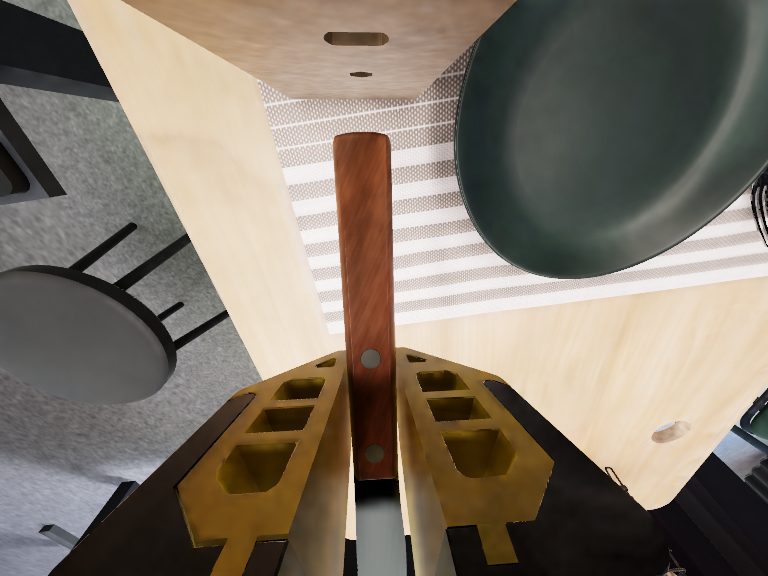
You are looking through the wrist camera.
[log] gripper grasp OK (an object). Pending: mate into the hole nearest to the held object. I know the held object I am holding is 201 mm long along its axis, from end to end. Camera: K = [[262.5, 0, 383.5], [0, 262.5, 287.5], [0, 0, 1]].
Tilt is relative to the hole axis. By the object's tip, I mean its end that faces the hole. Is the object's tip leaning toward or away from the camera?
It's leaning away from the camera.

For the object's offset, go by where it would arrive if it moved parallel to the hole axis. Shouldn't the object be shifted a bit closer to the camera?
No
